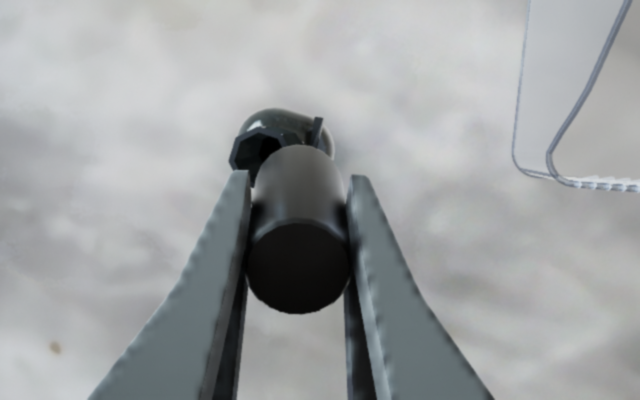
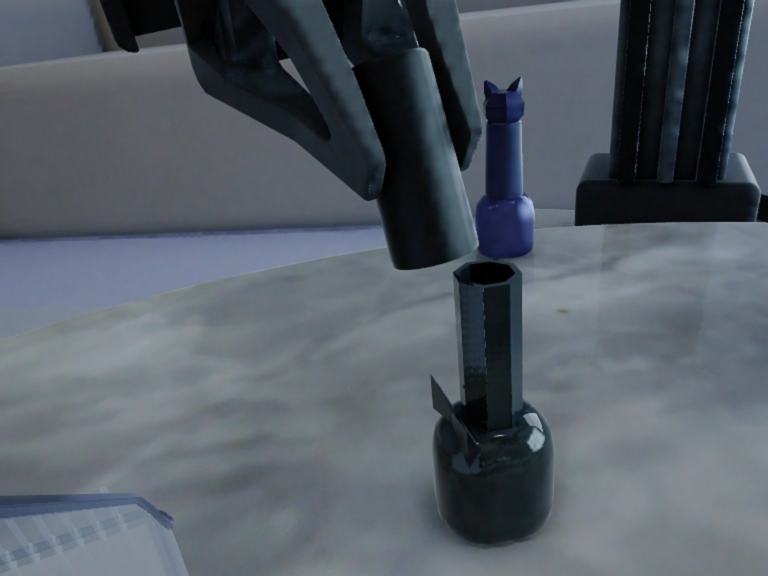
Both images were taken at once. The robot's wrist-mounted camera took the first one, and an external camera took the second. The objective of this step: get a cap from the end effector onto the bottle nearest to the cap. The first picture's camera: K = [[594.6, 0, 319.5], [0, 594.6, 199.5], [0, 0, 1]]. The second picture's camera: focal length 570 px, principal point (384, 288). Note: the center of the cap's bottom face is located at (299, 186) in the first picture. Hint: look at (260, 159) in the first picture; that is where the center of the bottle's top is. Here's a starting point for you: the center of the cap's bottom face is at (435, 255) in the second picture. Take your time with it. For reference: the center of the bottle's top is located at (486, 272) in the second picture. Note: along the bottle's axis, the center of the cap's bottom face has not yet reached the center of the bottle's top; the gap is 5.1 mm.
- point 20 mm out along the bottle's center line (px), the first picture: (246, 163)
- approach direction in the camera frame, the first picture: [0.05, -0.11, 0.99]
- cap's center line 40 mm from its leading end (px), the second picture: (389, 79)
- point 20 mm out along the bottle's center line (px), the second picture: (484, 189)
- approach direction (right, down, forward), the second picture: [0.10, 0.89, 0.44]
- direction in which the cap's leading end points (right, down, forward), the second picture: [0.27, 0.93, 0.25]
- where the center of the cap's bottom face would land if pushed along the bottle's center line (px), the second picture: (436, 274)
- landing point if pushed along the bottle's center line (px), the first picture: (300, 184)
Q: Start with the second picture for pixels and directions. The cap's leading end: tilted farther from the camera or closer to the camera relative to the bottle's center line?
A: closer
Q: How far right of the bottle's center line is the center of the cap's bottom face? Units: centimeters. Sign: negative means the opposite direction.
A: -1.17
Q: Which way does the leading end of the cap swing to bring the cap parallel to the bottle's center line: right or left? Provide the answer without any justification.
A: left
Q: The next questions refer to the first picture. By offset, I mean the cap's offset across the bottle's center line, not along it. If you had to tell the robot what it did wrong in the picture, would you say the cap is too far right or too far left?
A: I'd say it's too far right.
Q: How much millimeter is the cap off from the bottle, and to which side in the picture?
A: 9.9 mm to the right
